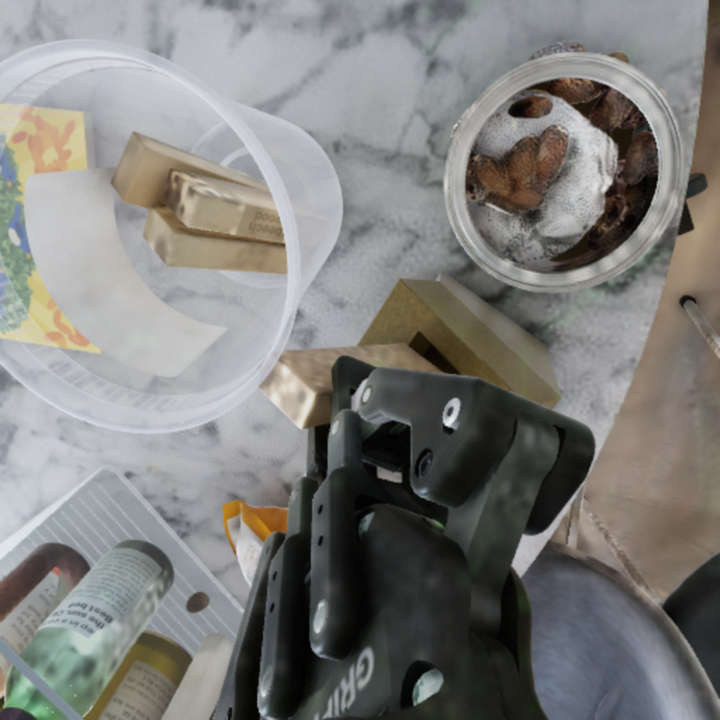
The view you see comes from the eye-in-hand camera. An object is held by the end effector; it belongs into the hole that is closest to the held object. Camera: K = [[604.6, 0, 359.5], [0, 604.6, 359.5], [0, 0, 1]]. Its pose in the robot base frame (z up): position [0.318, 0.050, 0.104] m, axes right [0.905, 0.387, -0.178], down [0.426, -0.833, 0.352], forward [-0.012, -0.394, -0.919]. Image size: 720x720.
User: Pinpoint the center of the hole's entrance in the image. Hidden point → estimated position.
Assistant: (428, 367)
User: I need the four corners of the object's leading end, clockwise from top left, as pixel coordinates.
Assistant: (404, 342), (448, 375), (432, 404), (390, 371)
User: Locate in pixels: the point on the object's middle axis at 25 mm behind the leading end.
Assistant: (380, 377)
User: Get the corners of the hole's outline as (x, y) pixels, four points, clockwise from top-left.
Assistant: (418, 330), (462, 375), (439, 405), (397, 360)
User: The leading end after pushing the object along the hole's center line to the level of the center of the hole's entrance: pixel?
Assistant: (424, 372)
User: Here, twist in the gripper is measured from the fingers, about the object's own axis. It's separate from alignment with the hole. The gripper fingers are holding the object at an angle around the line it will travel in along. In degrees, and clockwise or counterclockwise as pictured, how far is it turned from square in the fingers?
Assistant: 8.5 degrees, counterclockwise
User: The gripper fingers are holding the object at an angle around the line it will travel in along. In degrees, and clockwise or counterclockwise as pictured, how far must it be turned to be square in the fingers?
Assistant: 8.5 degrees, clockwise
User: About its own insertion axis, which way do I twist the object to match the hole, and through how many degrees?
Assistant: Clockwise, through 9.9 degrees.
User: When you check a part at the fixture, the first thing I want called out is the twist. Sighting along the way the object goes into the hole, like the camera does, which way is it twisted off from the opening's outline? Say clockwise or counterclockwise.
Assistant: counterclockwise
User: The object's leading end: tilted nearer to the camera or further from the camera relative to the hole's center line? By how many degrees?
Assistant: nearer, 0.1°
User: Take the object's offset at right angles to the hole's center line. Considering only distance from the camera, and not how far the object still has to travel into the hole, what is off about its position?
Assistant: It is too far from the camera
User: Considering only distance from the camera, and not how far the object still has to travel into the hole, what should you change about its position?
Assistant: Move it closer to the camera
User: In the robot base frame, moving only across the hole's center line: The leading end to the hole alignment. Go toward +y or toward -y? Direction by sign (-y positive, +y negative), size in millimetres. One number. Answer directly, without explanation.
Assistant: -2.8
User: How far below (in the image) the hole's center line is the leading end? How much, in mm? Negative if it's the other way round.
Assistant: 1.8
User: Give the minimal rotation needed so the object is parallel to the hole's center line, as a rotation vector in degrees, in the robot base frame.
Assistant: [0, 0, 0]
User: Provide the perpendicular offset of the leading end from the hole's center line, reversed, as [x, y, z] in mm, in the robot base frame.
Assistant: [0.5, 2.8, 0.3]
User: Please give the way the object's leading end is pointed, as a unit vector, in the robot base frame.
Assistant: [0.56, 0.00, -0.83]
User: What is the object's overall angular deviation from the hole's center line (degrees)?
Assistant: 0.1°
